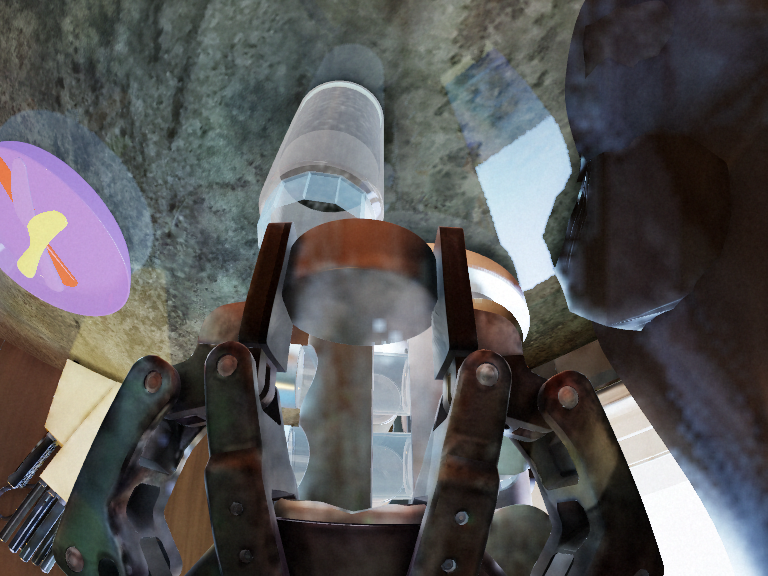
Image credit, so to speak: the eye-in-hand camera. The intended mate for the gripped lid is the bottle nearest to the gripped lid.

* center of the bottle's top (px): (314, 243)
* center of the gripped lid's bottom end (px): (362, 267)
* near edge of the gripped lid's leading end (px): (373, 217)
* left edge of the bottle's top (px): (256, 237)
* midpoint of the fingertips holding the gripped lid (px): (363, 242)
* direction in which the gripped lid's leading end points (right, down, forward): [0.02, -0.84, 0.54]
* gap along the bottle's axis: 9.0 mm
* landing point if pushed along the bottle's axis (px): (363, 245)
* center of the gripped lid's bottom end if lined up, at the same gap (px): (311, 265)
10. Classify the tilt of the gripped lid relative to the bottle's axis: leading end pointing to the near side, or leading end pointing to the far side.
near side
